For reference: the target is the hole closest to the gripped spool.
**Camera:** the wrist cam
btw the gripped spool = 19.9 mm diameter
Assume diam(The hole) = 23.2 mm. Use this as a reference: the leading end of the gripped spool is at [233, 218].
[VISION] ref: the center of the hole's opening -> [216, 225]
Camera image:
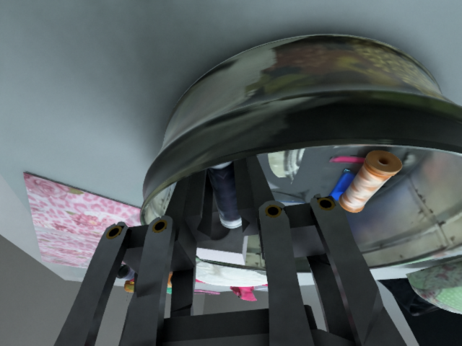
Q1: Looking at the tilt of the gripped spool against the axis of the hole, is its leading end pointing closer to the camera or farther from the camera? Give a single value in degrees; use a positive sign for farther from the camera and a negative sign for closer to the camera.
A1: -18.1
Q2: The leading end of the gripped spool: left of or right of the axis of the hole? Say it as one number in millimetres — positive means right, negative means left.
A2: 14.2
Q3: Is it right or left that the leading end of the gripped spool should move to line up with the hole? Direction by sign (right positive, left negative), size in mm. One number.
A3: -14.2
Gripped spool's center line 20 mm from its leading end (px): [228, 199]
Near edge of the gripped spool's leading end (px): [237, 227]
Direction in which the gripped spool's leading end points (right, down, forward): [0.17, 0.81, 0.57]
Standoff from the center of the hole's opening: 4.6 mm
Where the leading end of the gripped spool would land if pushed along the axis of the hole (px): [233, 220]
